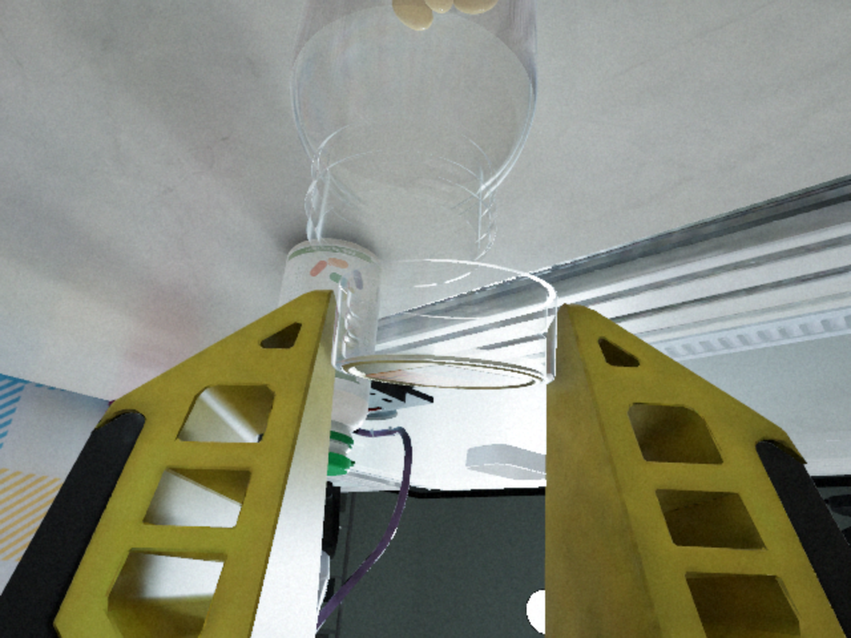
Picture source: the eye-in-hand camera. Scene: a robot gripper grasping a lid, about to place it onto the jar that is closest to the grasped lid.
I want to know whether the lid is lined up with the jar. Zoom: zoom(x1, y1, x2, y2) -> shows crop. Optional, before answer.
zoom(190, 80, 650, 540)
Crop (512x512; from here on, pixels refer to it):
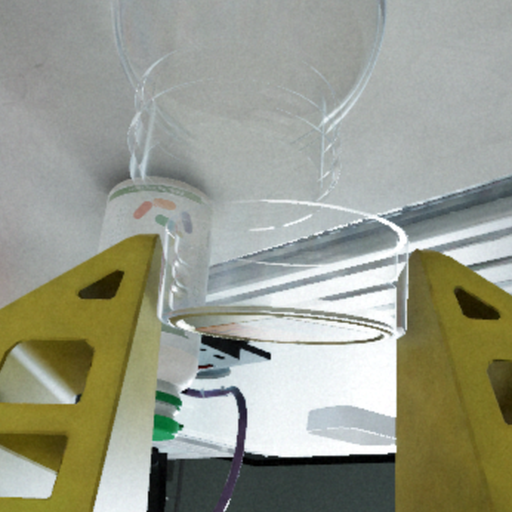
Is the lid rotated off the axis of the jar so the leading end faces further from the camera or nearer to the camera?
nearer
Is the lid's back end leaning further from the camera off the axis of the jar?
yes
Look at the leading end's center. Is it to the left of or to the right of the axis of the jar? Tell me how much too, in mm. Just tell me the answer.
right, 9.5 mm
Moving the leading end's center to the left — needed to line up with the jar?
yes
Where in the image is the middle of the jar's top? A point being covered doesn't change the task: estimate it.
[231, 184]
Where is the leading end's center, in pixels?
[285, 238]
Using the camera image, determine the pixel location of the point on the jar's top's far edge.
[231, 231]
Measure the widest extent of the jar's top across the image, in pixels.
205 px
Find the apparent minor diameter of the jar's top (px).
107 px
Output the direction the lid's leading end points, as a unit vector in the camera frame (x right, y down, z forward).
[0.07, -0.97, 0.22]
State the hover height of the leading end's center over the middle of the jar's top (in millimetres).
7.9 mm
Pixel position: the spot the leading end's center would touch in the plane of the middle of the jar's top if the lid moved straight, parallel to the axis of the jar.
[288, 196]
